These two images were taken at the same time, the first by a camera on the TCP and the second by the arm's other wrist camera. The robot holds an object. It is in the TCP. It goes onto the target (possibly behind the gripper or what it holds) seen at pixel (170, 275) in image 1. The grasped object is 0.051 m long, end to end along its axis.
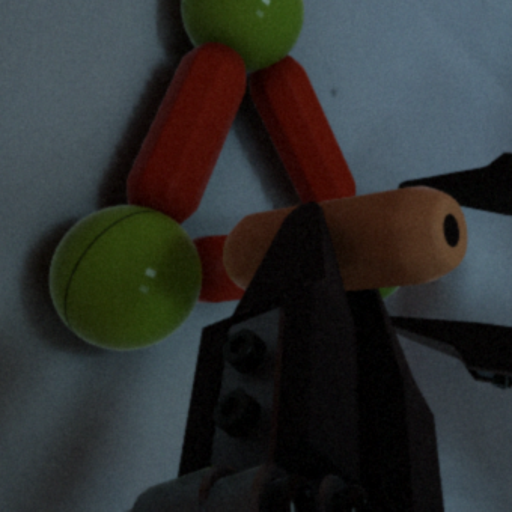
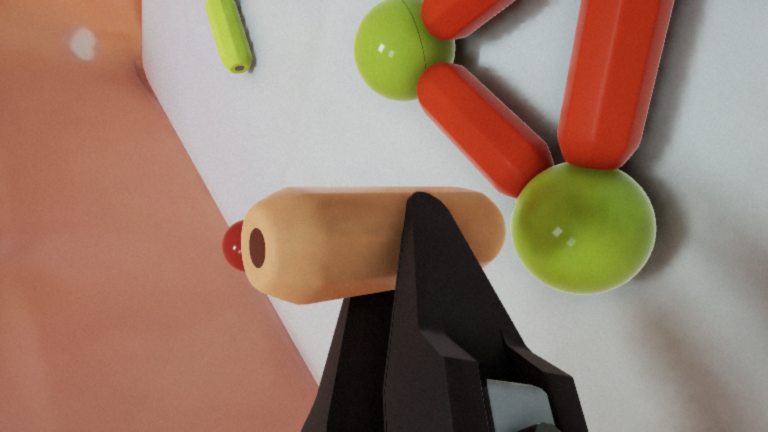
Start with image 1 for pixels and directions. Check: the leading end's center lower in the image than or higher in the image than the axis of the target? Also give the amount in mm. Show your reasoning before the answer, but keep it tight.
Leading end at x=242, y=257, target at x=170, y=275
Gap along the axis ≈ 18.5 mm
Pushed straight on, it lands at x=190, y=260
Its miss has a component of 14.5 px toward the top of the picture
Scale that way ≈ 4.4 px/mm
Offset = 14.5 / 4.4 = 3.3 mm
=> 3.3 mm higher

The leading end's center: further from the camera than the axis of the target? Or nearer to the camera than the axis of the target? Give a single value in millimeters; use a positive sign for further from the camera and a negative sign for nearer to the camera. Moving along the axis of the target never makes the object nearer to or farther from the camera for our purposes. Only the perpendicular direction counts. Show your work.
Image 1: leading end at x=242, y=257, target at x=170, y=275
Image 2: leading end at x=482, y=229, target at x=541, y=241
Let g be the gap along the axis, d the offset away from image 1's camera, and s the offset downward in image 1
s ≈ -3.3 mm
In image 1 it looks 15.1 mm out along the axis: 0.56 g + 0.83 d + 0.01 s = 15.1
In image 2 it looks 10.2 mm out along the axis: 0.59 g - 0.5 d - 0.64 s = 10.2
Solving: g = 18.6 mm, d = 5.7 mm
=> 5.7

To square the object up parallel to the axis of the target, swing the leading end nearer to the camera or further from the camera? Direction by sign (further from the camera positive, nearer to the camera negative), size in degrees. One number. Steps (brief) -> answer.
If it were straight, the object would be seen about 40° from end-on
It's seen about 47° from end-on
Its rear end leans 47 - 40 = 7° further from the camera, so its leading end points nearer to the camera
=> 7
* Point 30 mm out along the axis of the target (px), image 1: x=258, y=272
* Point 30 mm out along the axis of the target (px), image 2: x=454, y=272
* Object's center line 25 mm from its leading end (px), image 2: x=391, y=237
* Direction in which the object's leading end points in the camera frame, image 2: [0.79, -0.04, 0.61]
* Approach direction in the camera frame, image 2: [0.78, -0.17, 0.60]
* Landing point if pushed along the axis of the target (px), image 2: x=533, y=214
